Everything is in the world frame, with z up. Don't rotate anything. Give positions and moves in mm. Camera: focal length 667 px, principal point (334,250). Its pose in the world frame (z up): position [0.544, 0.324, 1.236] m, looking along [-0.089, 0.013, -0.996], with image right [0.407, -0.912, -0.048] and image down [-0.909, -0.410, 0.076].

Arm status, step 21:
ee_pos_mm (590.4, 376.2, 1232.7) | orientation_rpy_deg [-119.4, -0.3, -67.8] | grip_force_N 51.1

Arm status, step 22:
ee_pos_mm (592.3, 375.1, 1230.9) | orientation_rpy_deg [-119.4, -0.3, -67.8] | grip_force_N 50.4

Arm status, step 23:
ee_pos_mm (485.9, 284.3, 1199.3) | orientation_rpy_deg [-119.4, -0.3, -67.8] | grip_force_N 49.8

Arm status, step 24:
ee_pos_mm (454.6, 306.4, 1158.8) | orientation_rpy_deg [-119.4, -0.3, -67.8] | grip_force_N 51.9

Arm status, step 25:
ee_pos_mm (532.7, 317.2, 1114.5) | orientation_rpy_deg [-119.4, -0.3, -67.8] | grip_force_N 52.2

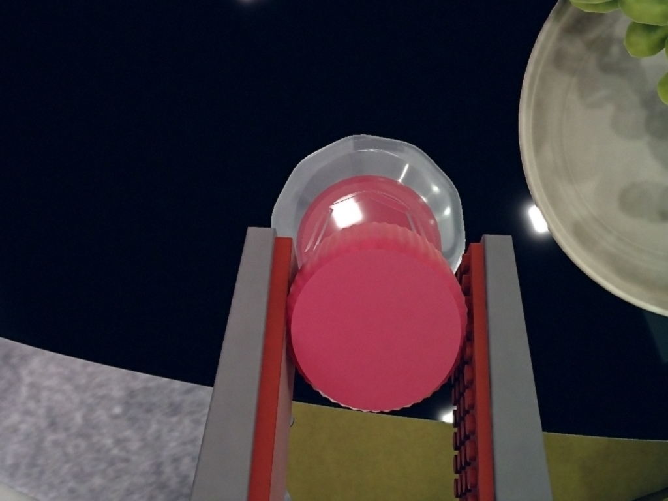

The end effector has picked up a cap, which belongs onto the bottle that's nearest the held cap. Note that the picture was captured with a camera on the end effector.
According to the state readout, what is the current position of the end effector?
(532.7, 317.2, 1114.5)
